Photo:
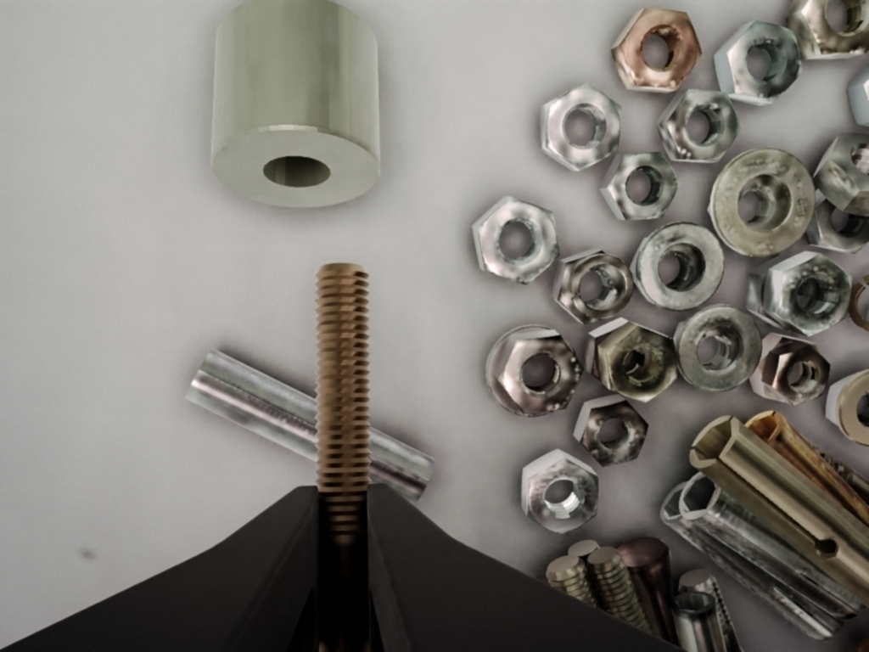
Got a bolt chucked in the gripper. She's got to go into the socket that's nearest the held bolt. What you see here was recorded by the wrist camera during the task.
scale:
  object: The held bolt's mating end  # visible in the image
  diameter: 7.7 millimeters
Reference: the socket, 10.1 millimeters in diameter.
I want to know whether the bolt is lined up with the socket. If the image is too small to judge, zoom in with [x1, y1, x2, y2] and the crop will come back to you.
[230, 70, 640, 480]
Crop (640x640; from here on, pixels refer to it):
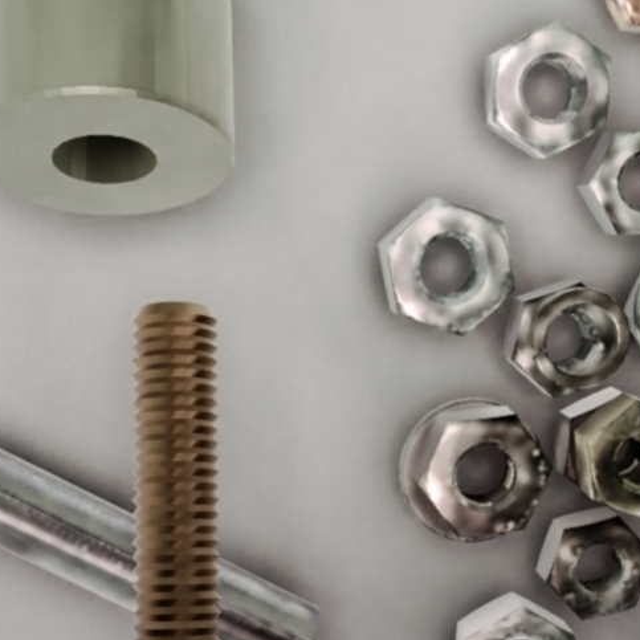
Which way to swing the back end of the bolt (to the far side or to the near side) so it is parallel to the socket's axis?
Near side
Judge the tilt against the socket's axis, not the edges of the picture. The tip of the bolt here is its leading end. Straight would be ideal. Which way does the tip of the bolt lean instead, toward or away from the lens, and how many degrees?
Toward the lens, 8°
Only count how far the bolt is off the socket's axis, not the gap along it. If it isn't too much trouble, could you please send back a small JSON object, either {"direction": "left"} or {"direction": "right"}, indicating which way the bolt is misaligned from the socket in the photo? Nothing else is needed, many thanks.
{"direction": "right"}
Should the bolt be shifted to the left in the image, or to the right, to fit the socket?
It should be shifted to the left.
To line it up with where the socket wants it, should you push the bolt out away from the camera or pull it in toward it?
Push out
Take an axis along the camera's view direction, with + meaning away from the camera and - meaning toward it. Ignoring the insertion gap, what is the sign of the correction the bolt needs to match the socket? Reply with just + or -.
+
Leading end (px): (174, 309)
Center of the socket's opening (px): (104, 160)
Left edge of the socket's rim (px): (51, 158)
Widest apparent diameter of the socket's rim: 106 px
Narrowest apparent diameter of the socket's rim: 49 px
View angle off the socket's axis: 63°
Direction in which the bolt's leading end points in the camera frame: [-0.03, -0.99, 0.15]
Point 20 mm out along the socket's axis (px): (103, 355)
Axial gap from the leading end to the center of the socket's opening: 17 mm
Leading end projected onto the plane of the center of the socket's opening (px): (173, 145)
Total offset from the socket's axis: 7 mm
